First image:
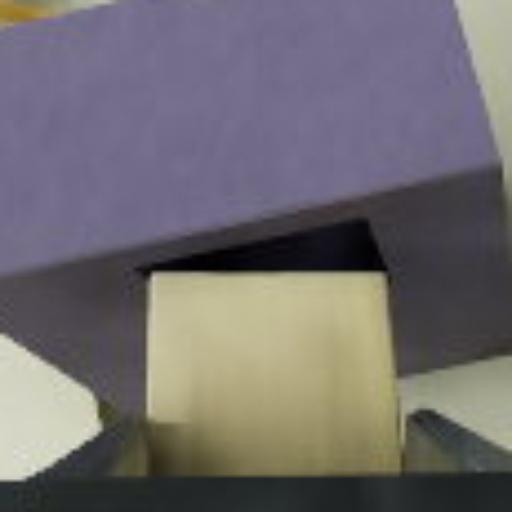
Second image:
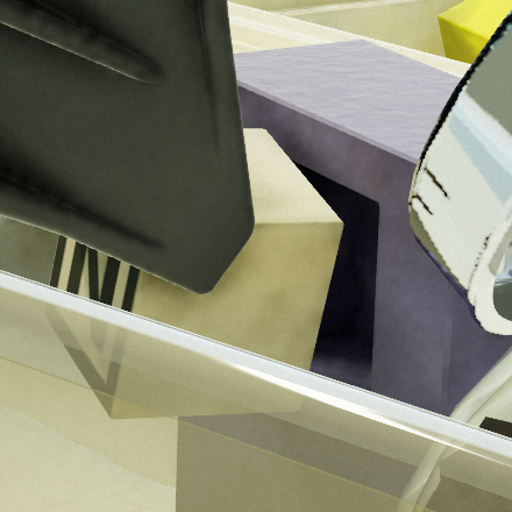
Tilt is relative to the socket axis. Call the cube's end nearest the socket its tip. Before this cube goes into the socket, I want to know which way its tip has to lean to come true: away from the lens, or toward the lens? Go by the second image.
Away from the lens

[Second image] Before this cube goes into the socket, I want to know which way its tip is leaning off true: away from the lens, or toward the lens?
Toward the lens

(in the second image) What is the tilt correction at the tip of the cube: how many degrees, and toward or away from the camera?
5.0° away from the camera

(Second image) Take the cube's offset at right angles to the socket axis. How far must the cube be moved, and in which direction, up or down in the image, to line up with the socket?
2.3 mm down

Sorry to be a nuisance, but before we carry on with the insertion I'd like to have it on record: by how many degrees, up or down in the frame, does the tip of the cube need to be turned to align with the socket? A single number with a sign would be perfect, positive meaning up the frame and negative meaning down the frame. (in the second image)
+7.4°

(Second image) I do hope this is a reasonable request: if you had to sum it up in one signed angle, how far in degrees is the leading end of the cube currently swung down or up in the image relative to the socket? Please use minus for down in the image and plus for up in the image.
-7.4°

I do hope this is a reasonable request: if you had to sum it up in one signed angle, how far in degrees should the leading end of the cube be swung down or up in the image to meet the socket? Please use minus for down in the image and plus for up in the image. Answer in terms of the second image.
+7.4°

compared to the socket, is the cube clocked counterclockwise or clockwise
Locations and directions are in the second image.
clockwise

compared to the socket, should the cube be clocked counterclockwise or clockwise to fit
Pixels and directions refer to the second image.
counterclockwise

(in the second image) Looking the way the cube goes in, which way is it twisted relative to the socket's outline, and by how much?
Clockwise, 12.2°
